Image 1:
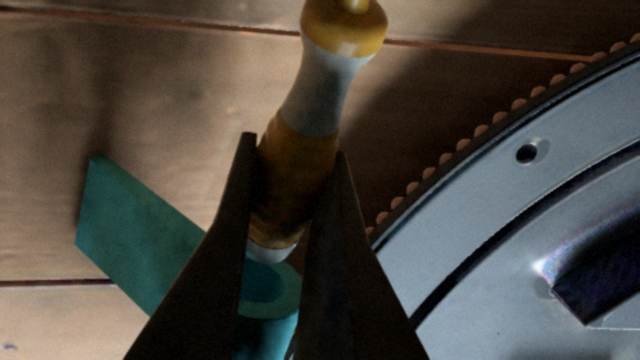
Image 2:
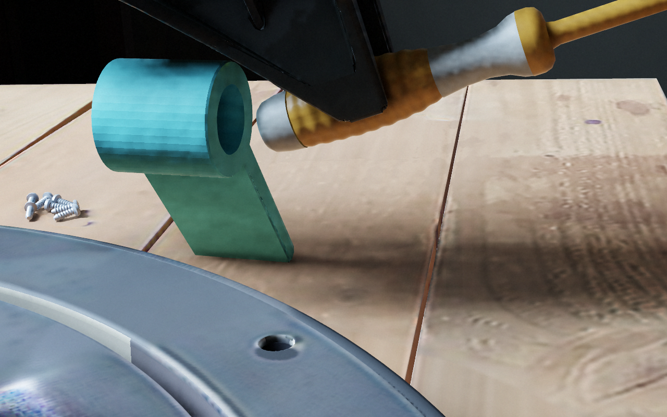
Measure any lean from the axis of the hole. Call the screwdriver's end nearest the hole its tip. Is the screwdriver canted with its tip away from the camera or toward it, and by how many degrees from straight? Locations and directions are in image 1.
Tip away from the camera, 19°
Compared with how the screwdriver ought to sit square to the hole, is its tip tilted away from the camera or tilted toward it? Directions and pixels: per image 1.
Away from the camera
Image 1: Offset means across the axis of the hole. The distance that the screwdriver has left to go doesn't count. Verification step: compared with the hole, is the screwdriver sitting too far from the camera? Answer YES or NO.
YES
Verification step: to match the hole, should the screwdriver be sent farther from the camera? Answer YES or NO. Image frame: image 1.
NO
